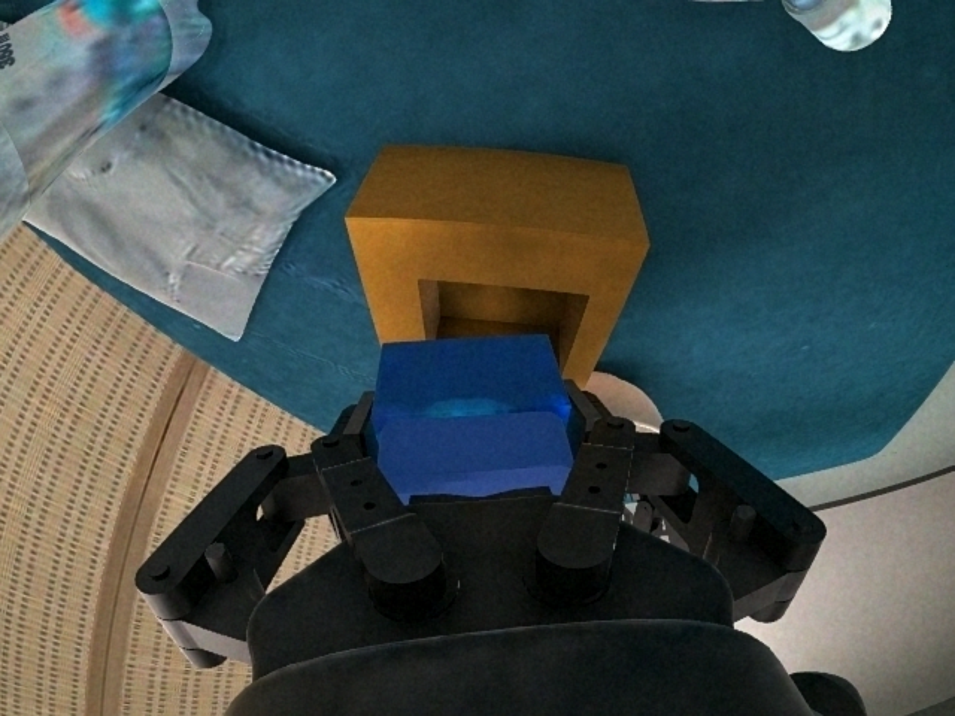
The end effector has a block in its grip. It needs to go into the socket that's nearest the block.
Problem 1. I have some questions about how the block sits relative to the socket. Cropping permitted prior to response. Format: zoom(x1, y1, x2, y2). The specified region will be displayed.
zoom(270, 230, 630, 590)
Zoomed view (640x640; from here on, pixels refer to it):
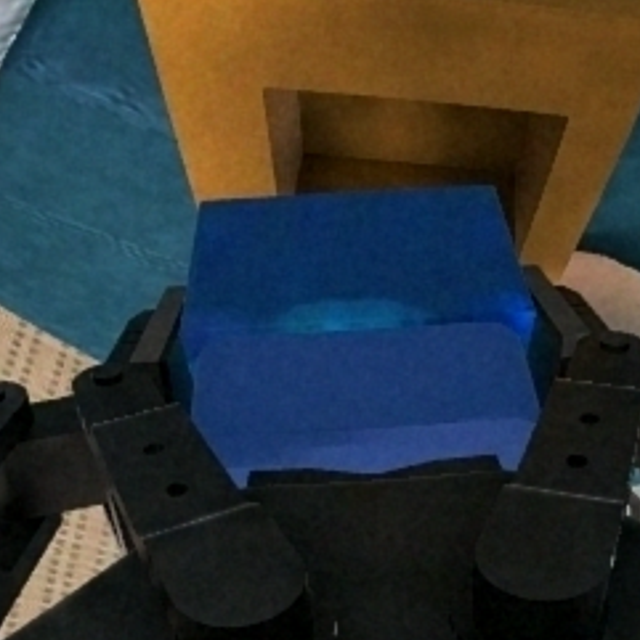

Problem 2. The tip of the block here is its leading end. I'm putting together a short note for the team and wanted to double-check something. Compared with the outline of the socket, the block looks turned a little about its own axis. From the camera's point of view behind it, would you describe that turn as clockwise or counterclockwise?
Counterclockwise

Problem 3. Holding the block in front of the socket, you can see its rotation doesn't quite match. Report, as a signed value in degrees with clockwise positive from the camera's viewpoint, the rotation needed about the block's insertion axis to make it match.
+2 degrees

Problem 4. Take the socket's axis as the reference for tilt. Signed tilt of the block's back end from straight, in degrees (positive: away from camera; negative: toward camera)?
-19°

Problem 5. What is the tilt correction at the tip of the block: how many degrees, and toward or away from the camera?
19° toward the camera

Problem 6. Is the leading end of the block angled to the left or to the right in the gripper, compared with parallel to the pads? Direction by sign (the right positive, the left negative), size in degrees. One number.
0

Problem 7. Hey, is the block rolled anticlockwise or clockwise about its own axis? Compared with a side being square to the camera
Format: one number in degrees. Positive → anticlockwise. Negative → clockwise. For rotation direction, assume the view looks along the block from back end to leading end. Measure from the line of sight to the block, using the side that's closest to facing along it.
-1

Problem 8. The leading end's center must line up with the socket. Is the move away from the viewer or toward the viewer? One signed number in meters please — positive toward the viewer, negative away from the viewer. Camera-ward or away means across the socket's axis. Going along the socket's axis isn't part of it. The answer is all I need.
0.006

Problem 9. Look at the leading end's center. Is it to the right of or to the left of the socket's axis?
Left

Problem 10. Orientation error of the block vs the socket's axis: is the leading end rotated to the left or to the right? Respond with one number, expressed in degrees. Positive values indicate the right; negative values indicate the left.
-9

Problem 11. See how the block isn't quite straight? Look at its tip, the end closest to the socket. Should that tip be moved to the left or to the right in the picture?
Right

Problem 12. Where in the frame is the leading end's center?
(351, 299)

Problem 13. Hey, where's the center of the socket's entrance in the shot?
(407, 190)

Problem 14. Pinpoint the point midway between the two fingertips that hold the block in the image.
(355, 321)

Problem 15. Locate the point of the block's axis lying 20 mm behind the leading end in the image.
(356, 364)

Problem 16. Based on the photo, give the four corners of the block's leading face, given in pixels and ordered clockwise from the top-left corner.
(198, 200), (496, 184), (471, 374), (237, 388)

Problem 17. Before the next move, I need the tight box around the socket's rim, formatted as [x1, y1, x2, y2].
[261, 86, 570, 268]

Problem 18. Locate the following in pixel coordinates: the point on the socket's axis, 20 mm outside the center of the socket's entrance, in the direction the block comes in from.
(400, 260)

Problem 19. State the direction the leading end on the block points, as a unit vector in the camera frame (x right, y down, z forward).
[-0.07, -0.64, 0.77]

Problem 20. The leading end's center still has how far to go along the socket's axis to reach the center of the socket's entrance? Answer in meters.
0.029 m

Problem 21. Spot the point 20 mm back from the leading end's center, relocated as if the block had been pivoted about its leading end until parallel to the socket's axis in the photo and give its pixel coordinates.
(341, 378)

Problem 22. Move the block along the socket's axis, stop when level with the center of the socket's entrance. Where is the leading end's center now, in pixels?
(364, 199)
